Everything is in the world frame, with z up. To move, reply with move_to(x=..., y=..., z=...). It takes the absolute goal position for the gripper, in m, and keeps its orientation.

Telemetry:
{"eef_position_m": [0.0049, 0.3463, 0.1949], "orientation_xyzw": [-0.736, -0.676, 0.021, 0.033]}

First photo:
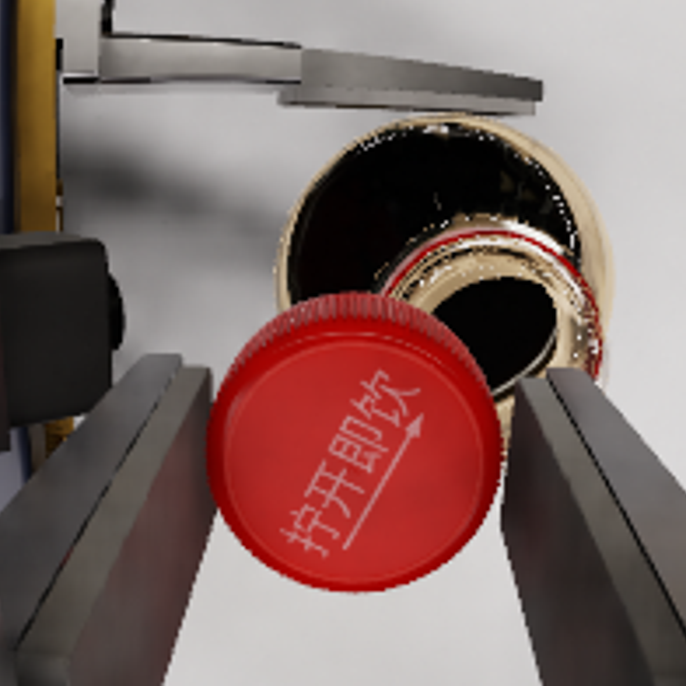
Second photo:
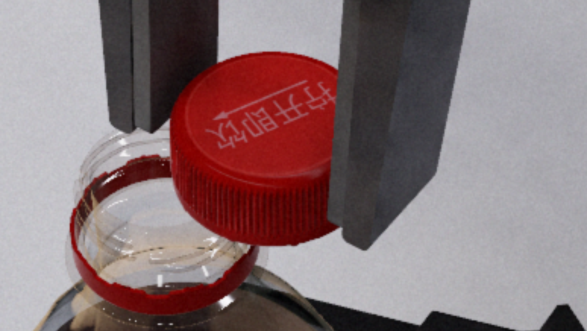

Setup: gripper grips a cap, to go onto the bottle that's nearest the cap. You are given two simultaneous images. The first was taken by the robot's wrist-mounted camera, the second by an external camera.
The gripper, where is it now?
[0.0049, 0.3463, 0.1949]
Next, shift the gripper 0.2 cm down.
move_to(x=0.0049, y=0.3463, z=0.1929)
